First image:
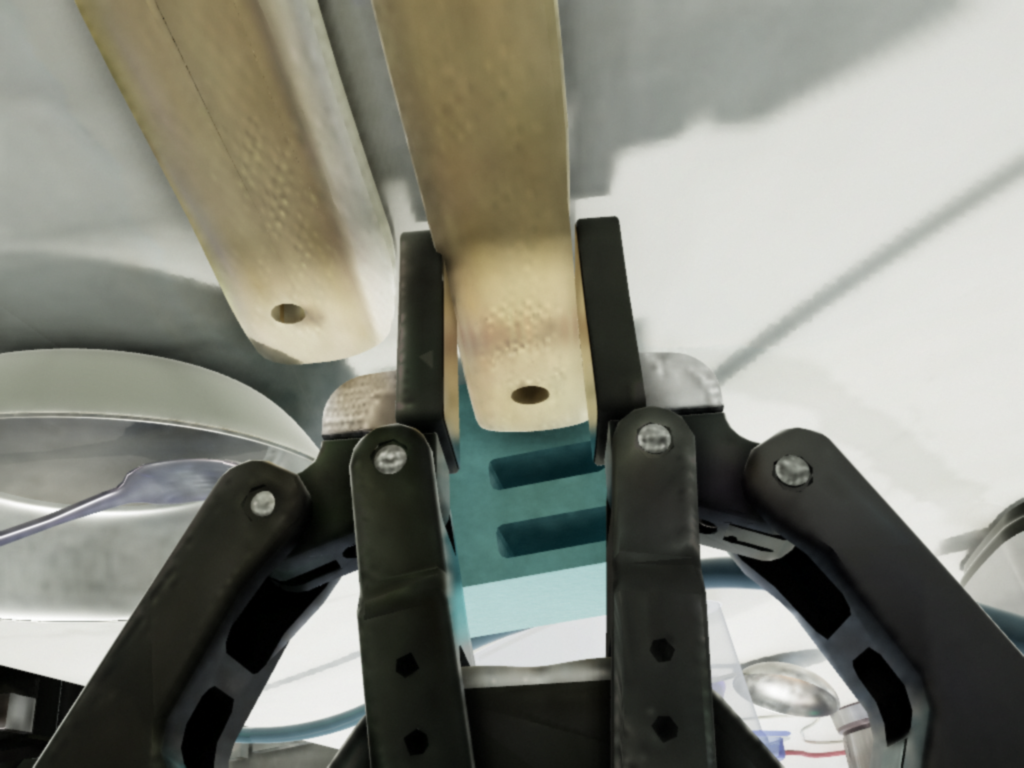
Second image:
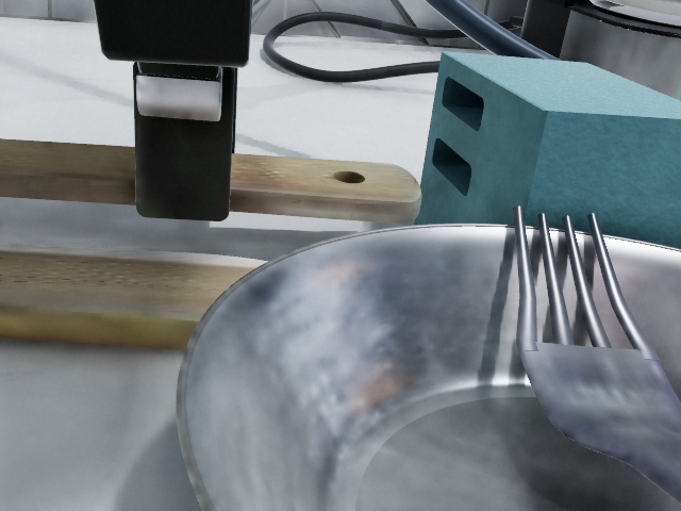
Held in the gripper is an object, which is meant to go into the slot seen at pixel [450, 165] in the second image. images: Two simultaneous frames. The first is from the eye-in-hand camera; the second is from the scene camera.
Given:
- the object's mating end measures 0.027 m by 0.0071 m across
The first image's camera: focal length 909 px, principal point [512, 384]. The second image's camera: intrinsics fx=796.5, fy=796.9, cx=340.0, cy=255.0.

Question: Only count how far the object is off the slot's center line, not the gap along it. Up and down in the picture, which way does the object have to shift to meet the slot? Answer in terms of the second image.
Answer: Up
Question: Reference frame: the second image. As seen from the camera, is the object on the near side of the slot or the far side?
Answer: far
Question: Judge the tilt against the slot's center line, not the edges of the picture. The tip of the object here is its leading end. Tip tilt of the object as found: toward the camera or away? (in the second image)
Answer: As found, the tip is tilted 5° toward the camera.
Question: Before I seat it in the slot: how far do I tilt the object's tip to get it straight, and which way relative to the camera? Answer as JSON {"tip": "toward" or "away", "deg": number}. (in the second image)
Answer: {"tip": "away", "deg": 5}
